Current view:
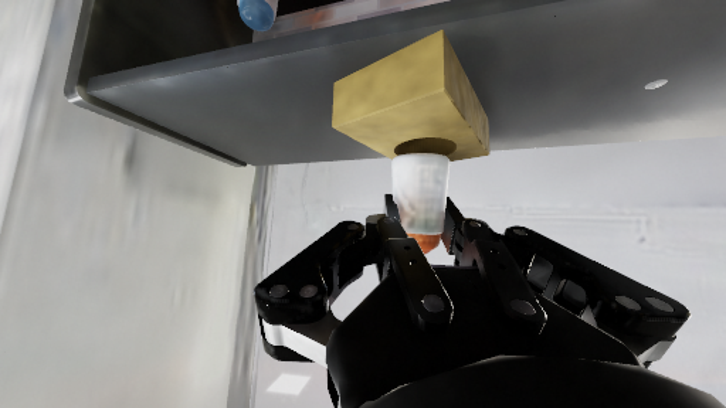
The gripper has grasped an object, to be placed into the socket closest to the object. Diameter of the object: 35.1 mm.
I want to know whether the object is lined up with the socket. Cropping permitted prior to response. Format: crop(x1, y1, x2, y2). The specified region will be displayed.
crop(290, 80, 460, 250)
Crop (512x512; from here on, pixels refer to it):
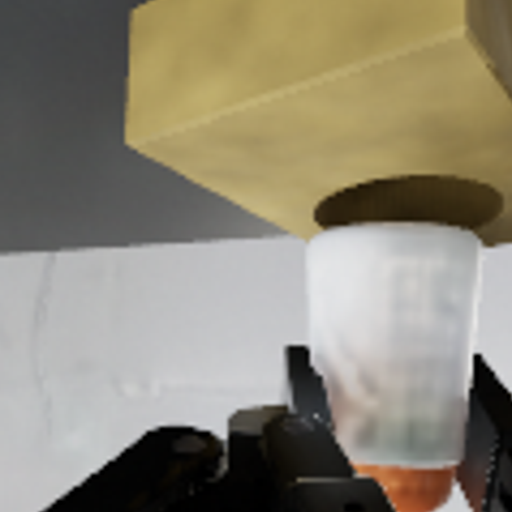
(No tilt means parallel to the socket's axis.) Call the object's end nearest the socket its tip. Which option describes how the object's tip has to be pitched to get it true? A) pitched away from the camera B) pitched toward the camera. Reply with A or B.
A
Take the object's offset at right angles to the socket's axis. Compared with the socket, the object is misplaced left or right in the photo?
Left
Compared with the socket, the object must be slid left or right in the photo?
Right
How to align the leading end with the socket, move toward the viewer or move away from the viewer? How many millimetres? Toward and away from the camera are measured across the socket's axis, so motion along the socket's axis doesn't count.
Can't tell exactly from this view: probably between 10.0 mm toward and 0.0 mm. I'd look again from closer, or from another side.
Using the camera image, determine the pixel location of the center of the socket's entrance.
[406, 212]
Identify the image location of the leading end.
[393, 236]
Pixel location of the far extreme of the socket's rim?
[405, 242]
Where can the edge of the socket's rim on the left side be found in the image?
[313, 218]
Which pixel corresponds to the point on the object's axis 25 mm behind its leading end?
[389, 357]
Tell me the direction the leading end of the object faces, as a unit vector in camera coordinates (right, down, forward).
[0.04, -1.00, 0.00]
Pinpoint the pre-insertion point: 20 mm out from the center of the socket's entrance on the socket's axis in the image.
[407, 310]
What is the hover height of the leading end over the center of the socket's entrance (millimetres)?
2.8
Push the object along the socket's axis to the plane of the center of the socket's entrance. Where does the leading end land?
[393, 223]
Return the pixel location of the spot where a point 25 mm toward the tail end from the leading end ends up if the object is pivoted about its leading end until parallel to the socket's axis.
[394, 355]
